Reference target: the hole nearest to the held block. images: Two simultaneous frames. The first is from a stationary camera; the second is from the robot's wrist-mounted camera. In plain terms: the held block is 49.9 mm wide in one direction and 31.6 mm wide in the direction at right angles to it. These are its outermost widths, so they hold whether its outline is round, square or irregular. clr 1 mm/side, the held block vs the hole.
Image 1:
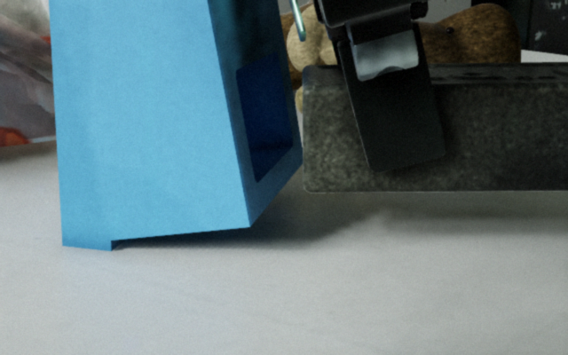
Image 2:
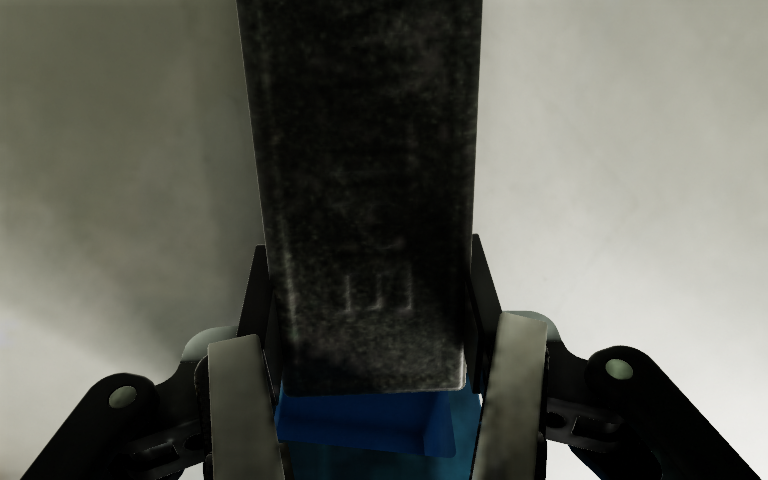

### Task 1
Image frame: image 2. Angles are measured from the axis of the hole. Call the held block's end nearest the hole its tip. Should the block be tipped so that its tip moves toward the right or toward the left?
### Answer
Its tip should move toward the left.
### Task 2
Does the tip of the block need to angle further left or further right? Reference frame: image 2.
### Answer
Further left
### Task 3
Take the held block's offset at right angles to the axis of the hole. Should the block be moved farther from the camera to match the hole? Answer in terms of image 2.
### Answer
No
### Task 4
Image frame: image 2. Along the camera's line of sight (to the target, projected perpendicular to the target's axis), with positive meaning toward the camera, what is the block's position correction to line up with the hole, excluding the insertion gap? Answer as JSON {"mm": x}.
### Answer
{"mm": 5.2}
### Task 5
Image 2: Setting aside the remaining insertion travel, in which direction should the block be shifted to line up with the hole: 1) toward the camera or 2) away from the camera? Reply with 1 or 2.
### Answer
1
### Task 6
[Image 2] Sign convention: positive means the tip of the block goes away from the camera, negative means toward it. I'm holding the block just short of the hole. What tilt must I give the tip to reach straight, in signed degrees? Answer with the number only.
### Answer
7.0
